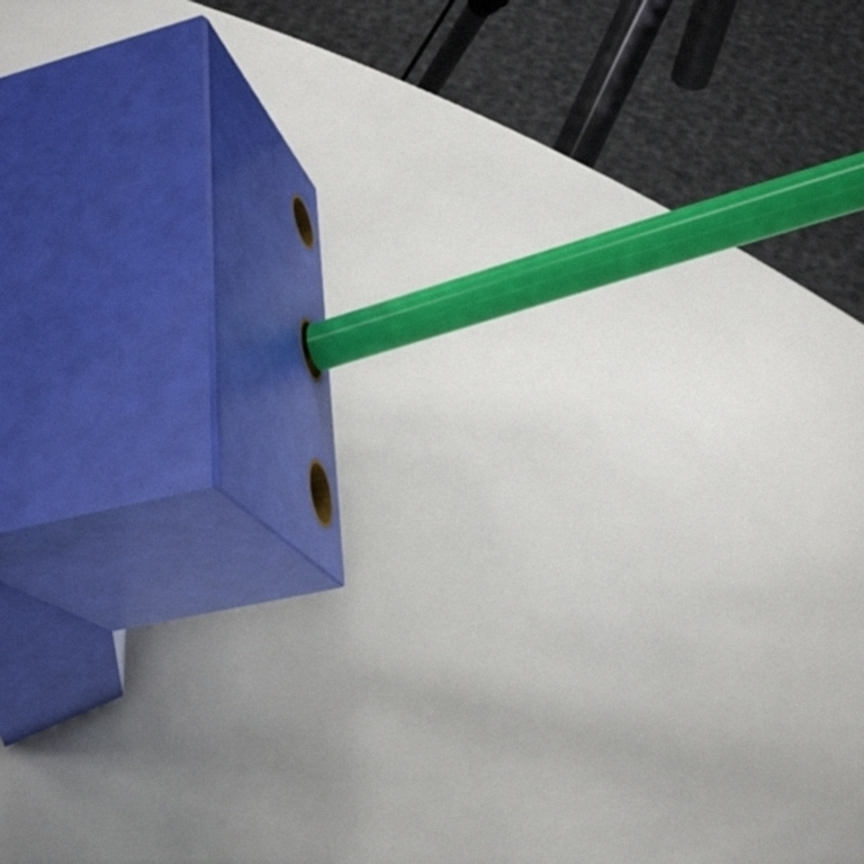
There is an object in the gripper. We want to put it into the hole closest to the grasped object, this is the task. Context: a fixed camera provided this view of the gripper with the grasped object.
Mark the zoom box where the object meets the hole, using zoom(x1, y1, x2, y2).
zoom(240, 200, 470, 430)
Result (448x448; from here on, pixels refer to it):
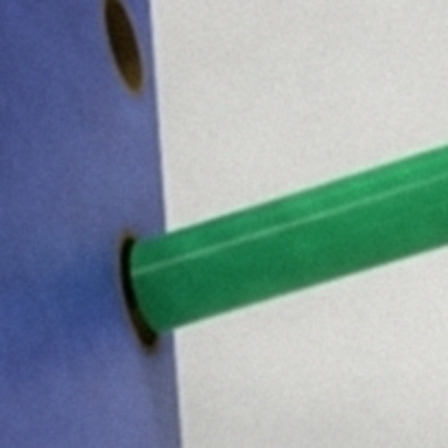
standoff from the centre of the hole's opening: 1 mm

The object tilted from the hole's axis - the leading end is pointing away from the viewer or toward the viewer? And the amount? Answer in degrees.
away, 4 degrees
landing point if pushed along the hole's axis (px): (139, 290)
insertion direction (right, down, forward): [-0.96, 0.21, 0.21]

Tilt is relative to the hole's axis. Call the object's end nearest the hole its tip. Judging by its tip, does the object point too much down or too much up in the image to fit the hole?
down

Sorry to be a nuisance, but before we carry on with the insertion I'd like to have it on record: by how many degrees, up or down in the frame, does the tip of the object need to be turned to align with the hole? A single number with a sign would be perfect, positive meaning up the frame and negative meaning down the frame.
+3°

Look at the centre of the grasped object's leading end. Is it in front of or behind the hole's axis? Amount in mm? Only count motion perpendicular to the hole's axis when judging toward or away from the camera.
0 mm
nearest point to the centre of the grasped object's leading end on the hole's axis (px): (150, 289)
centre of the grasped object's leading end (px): (150, 287)
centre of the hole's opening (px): (139, 292)
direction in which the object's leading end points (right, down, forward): [-0.93, 0.24, 0.28]
